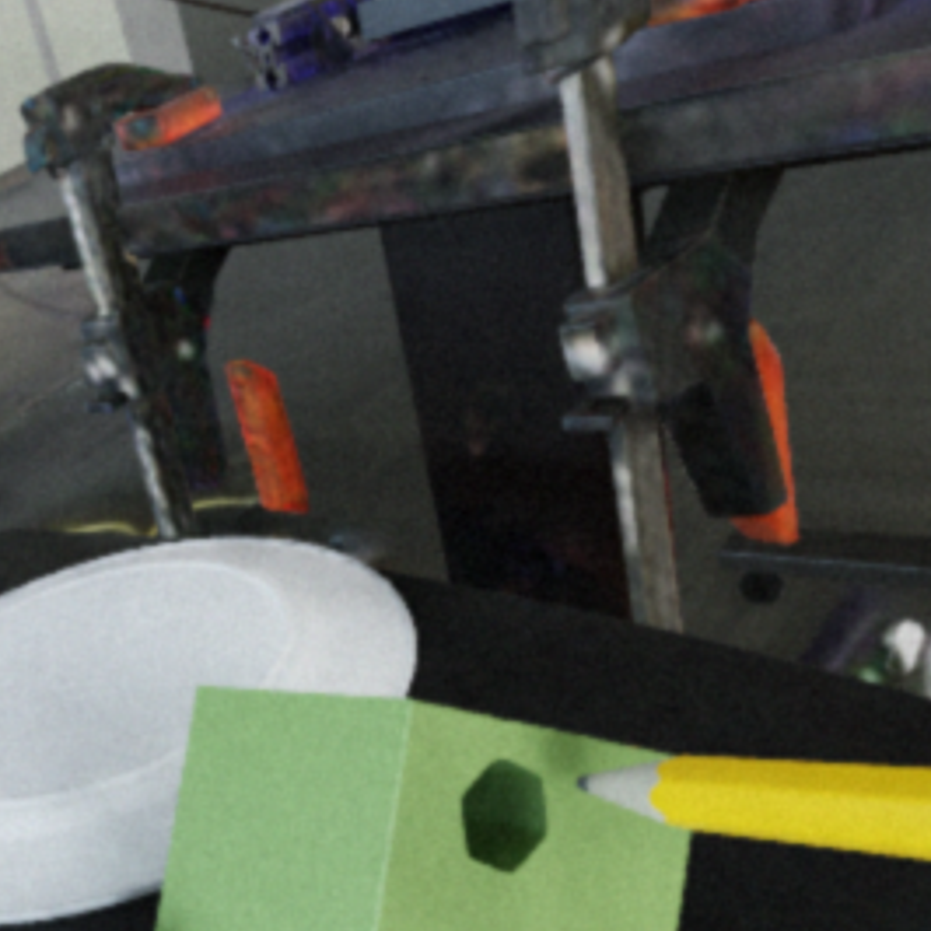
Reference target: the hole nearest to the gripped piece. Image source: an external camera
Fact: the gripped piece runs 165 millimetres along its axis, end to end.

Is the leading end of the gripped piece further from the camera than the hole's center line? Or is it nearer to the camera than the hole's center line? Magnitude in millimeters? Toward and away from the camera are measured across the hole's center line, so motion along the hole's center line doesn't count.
further, 6.4 mm

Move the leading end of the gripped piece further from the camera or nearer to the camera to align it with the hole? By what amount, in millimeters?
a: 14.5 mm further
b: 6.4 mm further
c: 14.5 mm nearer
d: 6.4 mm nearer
d

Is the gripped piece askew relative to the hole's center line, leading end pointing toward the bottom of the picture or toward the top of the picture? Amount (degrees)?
down, 2°

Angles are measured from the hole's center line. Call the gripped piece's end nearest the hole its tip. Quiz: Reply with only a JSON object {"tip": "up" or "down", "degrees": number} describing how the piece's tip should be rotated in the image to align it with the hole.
{"tip": "up", "degrees": 2}

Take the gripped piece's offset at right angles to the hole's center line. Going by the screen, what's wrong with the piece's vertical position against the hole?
It's high

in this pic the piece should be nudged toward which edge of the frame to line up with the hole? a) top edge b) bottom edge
b

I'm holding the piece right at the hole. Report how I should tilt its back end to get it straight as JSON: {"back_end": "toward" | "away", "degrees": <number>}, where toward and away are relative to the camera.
{"back_end": "away", "degrees": 4}

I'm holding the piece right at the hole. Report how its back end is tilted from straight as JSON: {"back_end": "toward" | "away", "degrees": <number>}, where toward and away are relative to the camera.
{"back_end": "toward", "degrees": 4}

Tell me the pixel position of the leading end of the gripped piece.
(579,782)

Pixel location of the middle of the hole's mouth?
(505,815)

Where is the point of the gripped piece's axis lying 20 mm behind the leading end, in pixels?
(724,795)

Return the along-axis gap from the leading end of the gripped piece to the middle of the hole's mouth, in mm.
4.3 mm

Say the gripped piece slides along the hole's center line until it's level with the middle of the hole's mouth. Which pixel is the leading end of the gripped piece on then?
(552,778)
